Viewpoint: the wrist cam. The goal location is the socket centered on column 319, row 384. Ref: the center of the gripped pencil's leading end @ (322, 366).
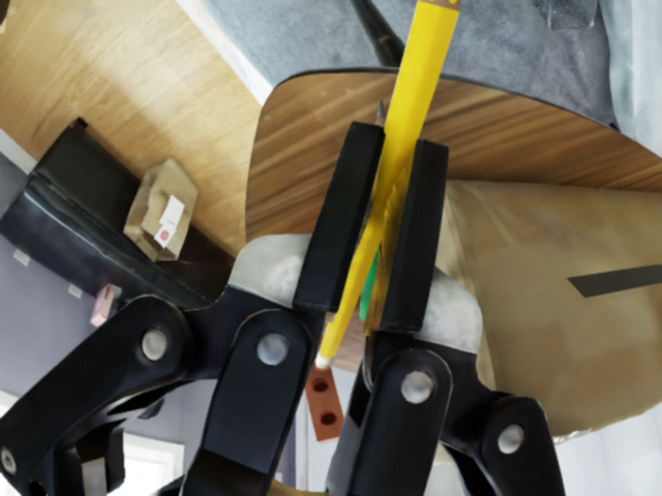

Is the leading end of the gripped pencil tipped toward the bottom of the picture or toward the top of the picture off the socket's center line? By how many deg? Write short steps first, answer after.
Leading end at (322, 366)
50 mm back along its center line: (339, 317)
If it were straight, that would be at (312, 327)
The difference has a component of 11.0 px toward the top of the picture
At about 2.62 px/mm, that's 11.0 / 2.62 = 4.2 mm
Its rear end leans asin(4.2 / 50) = 5° that way, so its leading end points toward the bottom of the picture
Answer: Down, 5 degrees
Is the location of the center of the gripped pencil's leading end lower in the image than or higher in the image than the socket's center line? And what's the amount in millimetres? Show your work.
Leading end at (322, 366), socket at (319, 384)
Gap along the axis ≈ 11.3 mm
Pushed straight in, it lands at (323, 372)
Its miss has a component of 12.6 px toward the top of the picture
Scale that way ≈ 1.88 px/mm
Offset = 12.6 / 1.88 = 6.7 mm
Answer: Higher, 6.7 mm
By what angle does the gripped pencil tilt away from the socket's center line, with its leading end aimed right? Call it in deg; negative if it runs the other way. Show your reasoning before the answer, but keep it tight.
Leading end at (322, 366)
50 mm back along its center line: (339, 317)
If it were straight, that would be at (312, 327)
The difference has a component of 26.9 px right
At about 2.86 px/mm, that's 26.9 / 2.86 = 9.4 mm
Its rear end leans asin(9.4 / 50) = 11° that way, so its leading end points left
Answer: -11
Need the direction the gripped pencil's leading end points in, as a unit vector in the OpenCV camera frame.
[-0.14, 0.64, 0.75]
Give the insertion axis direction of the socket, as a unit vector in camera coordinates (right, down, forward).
[0.05, 0.58, 0.81]
